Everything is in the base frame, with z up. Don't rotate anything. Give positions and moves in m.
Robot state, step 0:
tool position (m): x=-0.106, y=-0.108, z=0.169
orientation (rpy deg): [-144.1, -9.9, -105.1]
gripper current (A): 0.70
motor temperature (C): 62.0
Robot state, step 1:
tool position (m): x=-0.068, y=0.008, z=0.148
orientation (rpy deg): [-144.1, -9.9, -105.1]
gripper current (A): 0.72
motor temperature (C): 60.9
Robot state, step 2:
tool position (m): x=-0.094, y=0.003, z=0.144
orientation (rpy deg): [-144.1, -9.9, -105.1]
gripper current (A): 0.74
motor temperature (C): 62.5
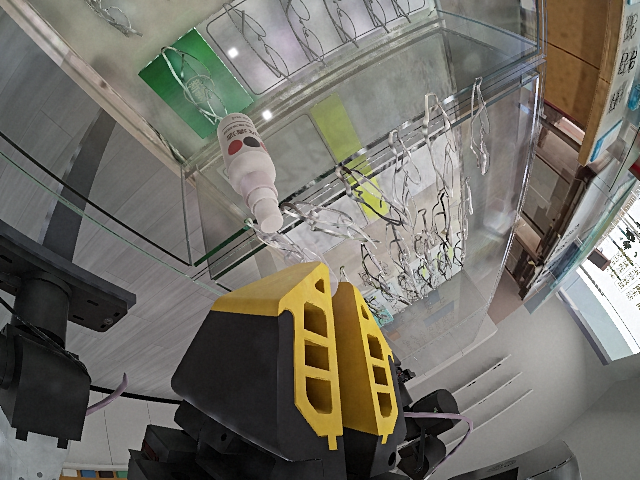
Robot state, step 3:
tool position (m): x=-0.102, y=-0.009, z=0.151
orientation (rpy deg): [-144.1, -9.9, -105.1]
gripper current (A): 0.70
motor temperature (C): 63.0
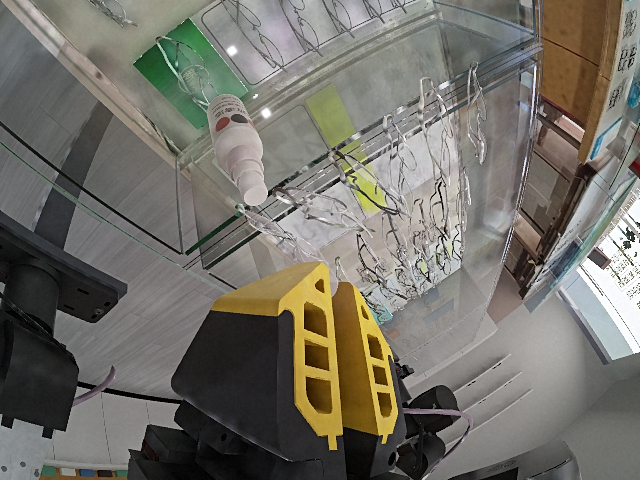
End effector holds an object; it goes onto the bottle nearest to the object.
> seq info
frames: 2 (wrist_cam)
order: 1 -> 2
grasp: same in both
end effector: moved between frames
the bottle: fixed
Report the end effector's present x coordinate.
-0.102 m

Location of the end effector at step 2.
x=-0.094, y=0.003, z=0.144

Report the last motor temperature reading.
63.0 C
